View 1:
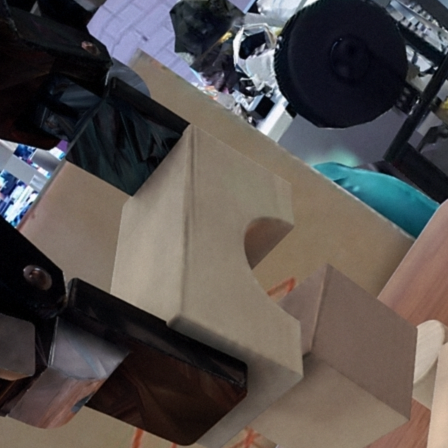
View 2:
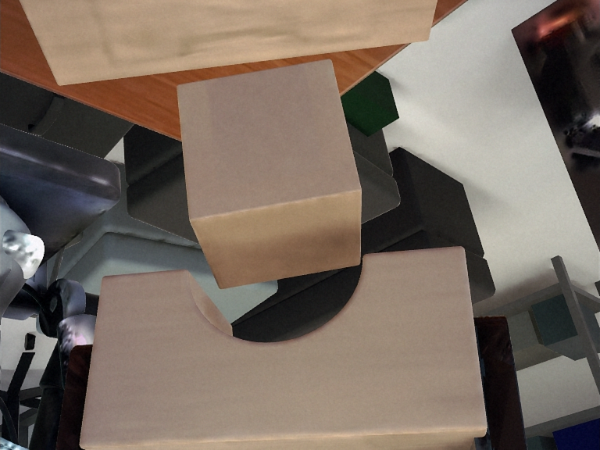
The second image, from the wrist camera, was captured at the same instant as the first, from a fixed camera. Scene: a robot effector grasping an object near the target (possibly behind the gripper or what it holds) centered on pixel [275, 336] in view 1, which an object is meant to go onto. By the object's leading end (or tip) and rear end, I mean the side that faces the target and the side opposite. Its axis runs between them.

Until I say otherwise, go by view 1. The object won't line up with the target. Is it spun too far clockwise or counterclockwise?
It's spun 7° too far counterclockwise.
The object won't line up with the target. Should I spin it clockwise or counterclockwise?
Spin it 7° clockwise.
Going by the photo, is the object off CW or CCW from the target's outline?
It's off 7° CCW.
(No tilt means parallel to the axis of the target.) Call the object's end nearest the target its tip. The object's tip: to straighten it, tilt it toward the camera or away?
Toward, by 7°.
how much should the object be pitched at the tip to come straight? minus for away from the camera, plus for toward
+7°
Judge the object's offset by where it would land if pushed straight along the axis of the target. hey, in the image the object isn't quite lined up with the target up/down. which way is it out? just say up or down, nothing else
up
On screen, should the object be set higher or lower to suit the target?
lower
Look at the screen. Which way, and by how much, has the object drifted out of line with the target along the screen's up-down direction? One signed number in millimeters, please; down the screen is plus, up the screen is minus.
-3 mm
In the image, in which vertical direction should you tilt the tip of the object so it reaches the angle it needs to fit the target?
Down
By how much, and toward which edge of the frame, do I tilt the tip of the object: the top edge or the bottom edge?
6° toward the bottom edge
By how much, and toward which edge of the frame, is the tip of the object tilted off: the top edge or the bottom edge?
6° toward the top edge
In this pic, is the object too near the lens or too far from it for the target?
Too near
